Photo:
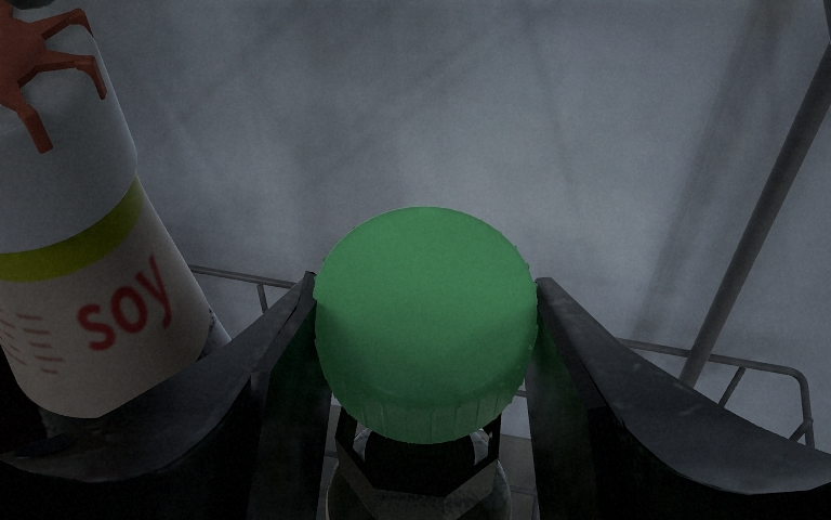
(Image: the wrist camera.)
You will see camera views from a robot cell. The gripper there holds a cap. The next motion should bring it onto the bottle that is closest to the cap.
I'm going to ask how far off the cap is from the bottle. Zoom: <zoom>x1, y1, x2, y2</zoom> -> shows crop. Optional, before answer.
<zoom>270, 160, 630, 520</zoom>
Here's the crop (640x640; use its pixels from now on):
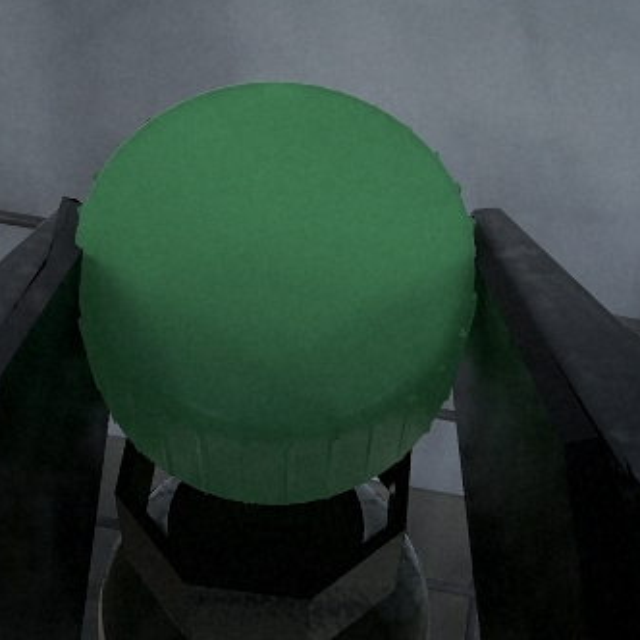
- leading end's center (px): [274, 326]
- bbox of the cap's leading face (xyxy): [88, 167, 460, 508]

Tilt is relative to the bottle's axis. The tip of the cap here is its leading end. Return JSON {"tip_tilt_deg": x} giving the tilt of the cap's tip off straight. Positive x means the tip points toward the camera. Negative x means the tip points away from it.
{"tip_tilt_deg": -9}

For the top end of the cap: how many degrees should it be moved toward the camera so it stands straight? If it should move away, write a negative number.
-9°

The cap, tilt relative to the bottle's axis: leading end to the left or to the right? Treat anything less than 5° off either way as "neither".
neither
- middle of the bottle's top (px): [269, 456]
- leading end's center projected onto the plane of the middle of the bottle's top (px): [273, 386]
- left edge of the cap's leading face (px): [87, 326]
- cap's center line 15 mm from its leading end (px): [274, 256]
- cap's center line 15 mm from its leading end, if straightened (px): [274, 234]
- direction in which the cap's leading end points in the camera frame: [0.01, 0.51, 0.86]

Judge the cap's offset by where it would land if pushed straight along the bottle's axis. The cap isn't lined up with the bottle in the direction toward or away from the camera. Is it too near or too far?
Too far
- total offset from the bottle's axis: 8.1 mm
